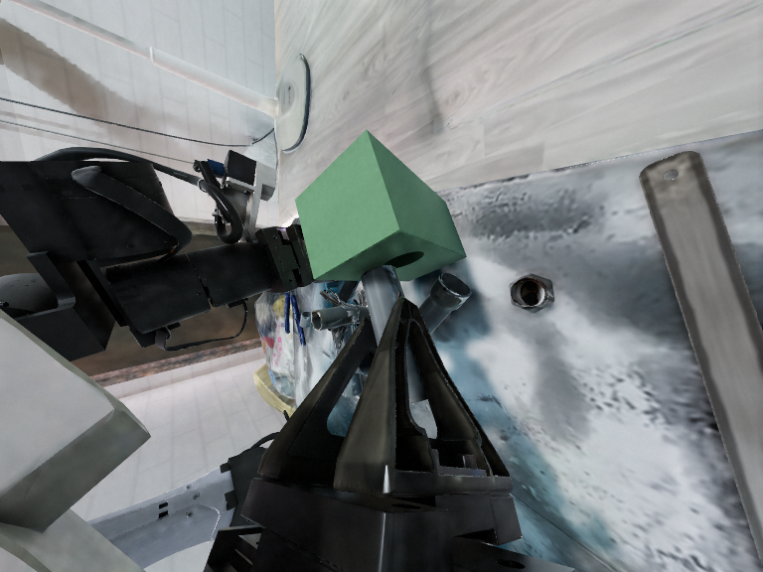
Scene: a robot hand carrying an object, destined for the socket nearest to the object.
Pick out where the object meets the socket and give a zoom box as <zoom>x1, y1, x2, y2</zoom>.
<zoom>230, 220, 470, 460</zoom>
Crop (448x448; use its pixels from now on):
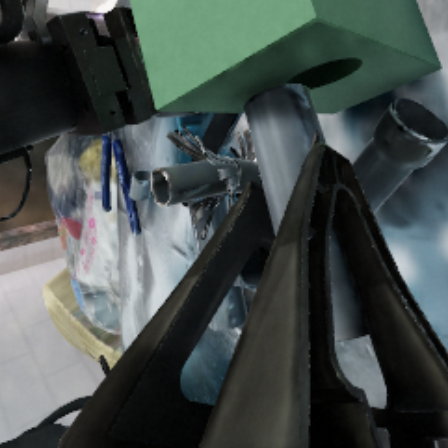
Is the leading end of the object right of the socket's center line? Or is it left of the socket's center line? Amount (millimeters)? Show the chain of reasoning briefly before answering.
Leading end at x=276, y=97, socket at x=323, y=75
Gap along the axis ≈ 2.7 mm
Pushed straight in, it lands at x=274, y=90
Its miss has a component of 51.2 px left
Scale that way ≈ 3.1 px/mm
Offset = 51.2 / 3.1 = 16.5 mm
Answer: 16.5 mm left
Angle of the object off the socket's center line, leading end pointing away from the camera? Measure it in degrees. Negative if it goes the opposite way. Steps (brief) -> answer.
If it were straight, the object would be seen about 76° from end-on
It's seen about 67° from end-on
Its back end leans 76 - 67 = 9° closer to the camera, so its leading end points farther from the camera
Answer: 9
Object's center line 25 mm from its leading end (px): x=296, y=171
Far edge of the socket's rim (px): x=324, y=85
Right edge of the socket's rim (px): x=362, y=63
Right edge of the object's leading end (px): x=309, y=87
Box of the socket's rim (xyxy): [284, 58, 362, 91]
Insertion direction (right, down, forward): [-0.28, -0.94, 0.19]
